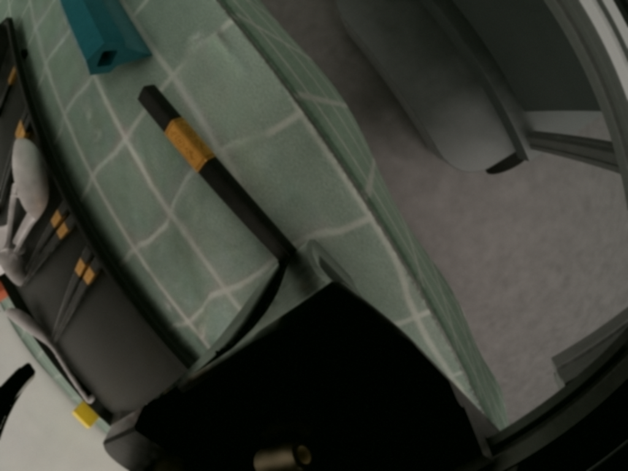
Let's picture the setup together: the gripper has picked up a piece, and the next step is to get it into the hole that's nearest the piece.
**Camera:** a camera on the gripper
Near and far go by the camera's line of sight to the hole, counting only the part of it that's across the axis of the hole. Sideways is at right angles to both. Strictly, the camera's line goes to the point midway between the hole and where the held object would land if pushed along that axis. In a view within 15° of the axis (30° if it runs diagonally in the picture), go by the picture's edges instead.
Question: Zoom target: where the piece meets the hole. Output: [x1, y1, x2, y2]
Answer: [50, 10, 270, 230]
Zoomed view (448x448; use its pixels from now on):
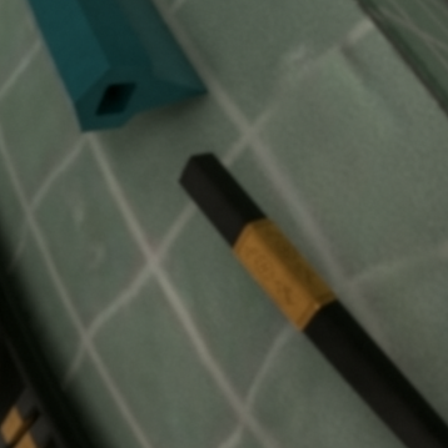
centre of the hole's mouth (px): [115, 99]
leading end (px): [193, 165]
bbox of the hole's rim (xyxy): [93, 81, 139, 116]
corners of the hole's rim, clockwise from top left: [107, 84], [139, 81], [124, 113], [93, 116]
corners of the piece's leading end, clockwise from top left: [188, 152], [213, 148], [198, 177], [174, 182]
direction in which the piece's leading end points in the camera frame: [-0.65, -0.74, -0.18]
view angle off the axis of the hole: 49°
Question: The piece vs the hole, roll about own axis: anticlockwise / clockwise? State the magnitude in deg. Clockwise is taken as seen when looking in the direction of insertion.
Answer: clockwise, 1°
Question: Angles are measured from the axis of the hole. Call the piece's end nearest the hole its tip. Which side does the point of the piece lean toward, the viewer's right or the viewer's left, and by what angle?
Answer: The viewer's left, 6°
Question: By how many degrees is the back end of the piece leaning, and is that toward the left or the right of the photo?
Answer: 6°, toward the right.
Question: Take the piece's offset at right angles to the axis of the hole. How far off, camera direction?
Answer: 7 mm too close to the camera.
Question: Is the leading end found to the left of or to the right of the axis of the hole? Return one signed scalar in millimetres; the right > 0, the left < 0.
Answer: 6
